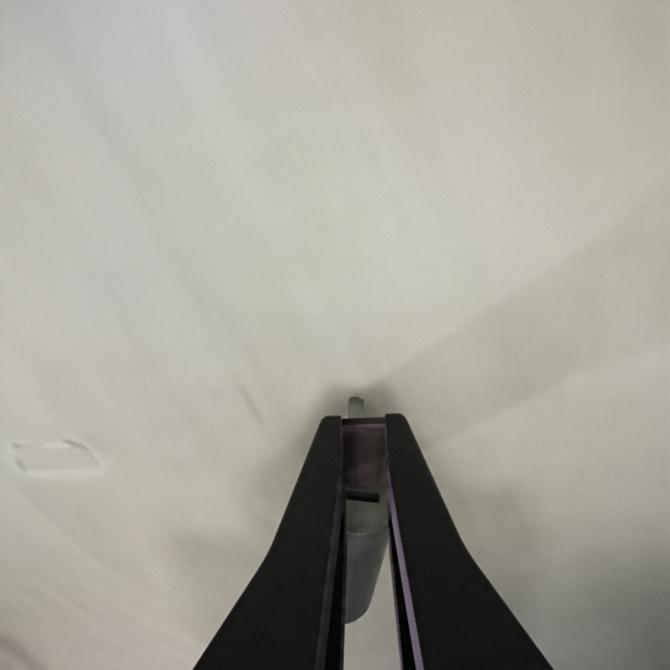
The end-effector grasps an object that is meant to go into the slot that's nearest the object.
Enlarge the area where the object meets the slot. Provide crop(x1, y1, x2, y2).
crop(300, 390, 440, 530)
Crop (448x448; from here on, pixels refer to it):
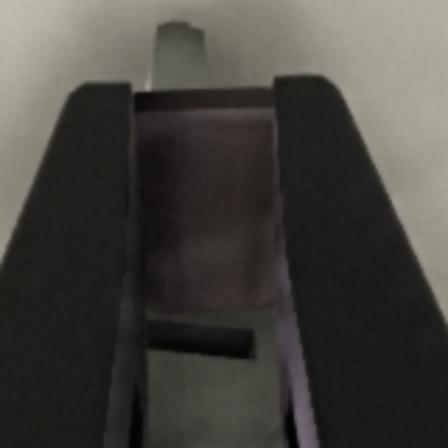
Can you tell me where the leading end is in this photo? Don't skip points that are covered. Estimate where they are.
[213, 303]
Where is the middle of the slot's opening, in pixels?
[176, 337]
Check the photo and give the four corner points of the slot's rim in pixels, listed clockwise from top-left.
[98, 313], [255, 330], [256, 360], [96, 343]
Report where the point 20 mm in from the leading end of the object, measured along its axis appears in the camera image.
[197, 101]
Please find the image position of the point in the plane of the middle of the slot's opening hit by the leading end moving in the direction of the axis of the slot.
[204, 341]
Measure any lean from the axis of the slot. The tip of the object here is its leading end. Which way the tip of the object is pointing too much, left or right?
It points too much to the right.
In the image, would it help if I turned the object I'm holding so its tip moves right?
No
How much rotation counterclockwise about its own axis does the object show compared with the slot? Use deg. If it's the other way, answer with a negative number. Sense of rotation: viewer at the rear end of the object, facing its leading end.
1
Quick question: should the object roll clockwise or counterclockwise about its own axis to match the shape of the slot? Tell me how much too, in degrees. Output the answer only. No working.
Clockwise, 1°
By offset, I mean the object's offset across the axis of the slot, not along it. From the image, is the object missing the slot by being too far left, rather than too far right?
No
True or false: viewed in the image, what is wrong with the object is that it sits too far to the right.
True
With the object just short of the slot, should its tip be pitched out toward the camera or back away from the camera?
Out toward the camera
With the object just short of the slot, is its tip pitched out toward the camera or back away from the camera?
Back away from the camera
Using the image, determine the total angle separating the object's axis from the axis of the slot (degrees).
13°
